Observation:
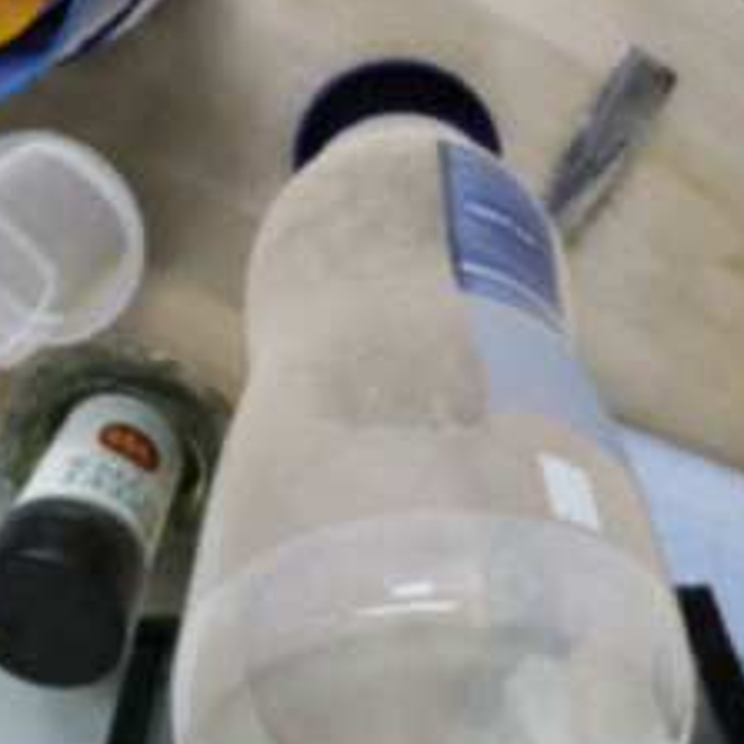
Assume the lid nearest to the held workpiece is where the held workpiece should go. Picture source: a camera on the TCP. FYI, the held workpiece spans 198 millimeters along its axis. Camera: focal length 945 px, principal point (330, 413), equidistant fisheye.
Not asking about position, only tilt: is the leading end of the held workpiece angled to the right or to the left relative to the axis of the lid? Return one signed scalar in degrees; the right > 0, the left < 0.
-0.9
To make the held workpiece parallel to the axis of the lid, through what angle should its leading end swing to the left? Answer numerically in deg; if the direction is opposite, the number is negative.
-0.9
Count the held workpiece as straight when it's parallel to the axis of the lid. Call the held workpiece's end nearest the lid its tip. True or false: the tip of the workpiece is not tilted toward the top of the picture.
False
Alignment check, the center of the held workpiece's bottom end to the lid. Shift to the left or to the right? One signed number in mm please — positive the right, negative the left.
-1.3
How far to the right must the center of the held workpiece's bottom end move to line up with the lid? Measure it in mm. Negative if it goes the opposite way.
-1.3
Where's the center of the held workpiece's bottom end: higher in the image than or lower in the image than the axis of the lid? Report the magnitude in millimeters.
lower, 12.2 mm
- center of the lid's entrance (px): (397, 162)
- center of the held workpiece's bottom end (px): (401, 205)
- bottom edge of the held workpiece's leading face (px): (398, 290)
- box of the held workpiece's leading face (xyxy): [302, 113, 498, 290]
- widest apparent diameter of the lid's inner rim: 197 px
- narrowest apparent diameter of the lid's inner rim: 190 px
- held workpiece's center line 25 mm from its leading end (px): (404, 242)
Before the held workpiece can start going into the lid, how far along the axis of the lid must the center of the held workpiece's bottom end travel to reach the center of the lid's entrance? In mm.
Can't tell exactly from nearly end-on: about 0 to 30 mm. A side view would help.
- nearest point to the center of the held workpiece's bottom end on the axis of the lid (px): (397, 167)
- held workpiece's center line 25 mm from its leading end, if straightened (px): (403, 225)
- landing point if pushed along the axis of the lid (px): (400, 200)
